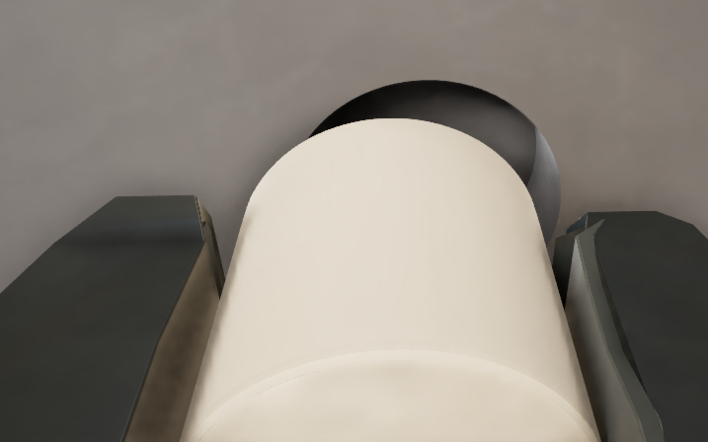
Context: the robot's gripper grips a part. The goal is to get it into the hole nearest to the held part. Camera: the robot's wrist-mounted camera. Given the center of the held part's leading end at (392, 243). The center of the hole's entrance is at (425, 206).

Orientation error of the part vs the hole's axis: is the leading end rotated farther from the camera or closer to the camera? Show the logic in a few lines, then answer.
Leading end at (392, 243)
20 mm back along its center line: (392, 394)
If it were straight, that would be at (396, 378)
The difference has a component of 16.1 px farther from the camera
At about 9.85 px/mm, that's 16.1 / 9.85 = 1.6 mm
Its rear end leans asin(1.6 / 20) = 5° that way, so its leading end points closer to the camera
Final answer: Closer

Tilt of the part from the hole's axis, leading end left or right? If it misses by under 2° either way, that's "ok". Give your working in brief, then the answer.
Leading end at (392, 243)
20 mm back along its center line: (392, 394)
If it were straight, that would be at (396, 378)
The difference has a component of 5.8 px left
At about 12.64 px/mm, that's 5.8 / 12.64 = 0.5 mm
Its rear end leans asin(0.5 / 20) = 1° that way, so its leading end points right
Final answer: ok

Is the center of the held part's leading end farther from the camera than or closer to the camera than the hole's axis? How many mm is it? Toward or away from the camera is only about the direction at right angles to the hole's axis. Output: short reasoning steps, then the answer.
Leading end at (392, 243), hole at (425, 206)
Gap along the axis ≈ 11.5 mm
Pushed straight in, it lands at (390, 191)
Its miss has a component of 18.4 px closer to the camera
Scale that way ≈ 7.38 px/mm
Offset = 18.4 / 7.38 = 2.5 mm
Final answer: Closer, 2.5 mm

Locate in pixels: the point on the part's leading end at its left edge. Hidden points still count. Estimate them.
(244, 254)

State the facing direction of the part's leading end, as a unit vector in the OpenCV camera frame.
[-0.06, -0.46, 0.88]

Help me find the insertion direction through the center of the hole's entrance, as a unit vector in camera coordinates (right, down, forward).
[-0.08, -0.39, 0.92]
